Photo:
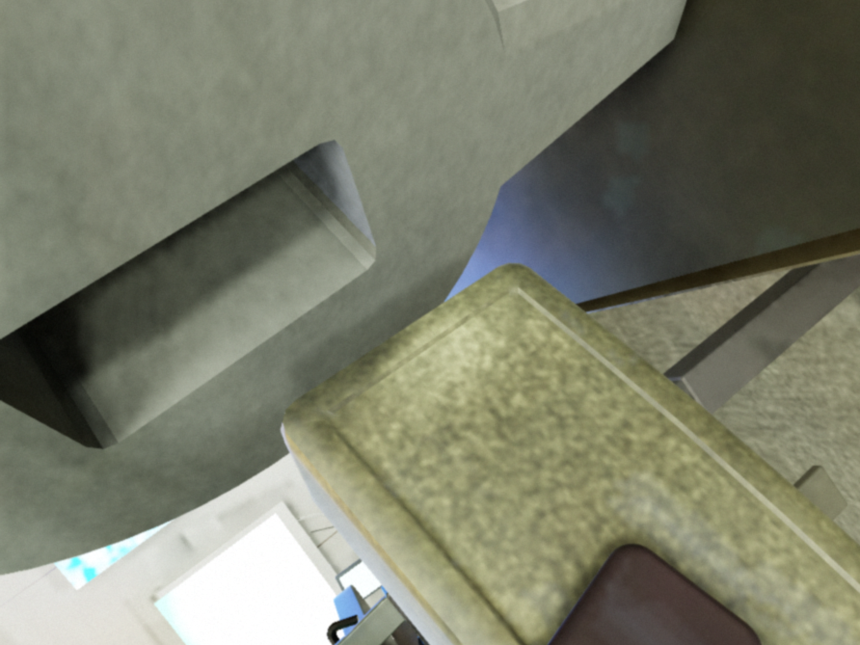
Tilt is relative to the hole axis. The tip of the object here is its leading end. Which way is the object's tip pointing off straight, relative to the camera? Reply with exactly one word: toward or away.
away
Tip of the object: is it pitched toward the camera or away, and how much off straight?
Away, 4°
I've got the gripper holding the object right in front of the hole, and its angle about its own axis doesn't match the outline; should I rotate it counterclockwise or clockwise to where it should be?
Rotate it 8° counterclockwise.
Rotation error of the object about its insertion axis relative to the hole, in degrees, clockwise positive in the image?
+8
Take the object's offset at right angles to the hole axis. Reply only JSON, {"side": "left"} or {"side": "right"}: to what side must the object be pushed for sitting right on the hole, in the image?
{"side": "left"}
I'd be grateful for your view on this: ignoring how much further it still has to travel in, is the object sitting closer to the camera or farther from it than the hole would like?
farther
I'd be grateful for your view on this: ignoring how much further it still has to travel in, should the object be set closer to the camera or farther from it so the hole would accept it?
closer
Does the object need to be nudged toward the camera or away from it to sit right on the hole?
Toward it
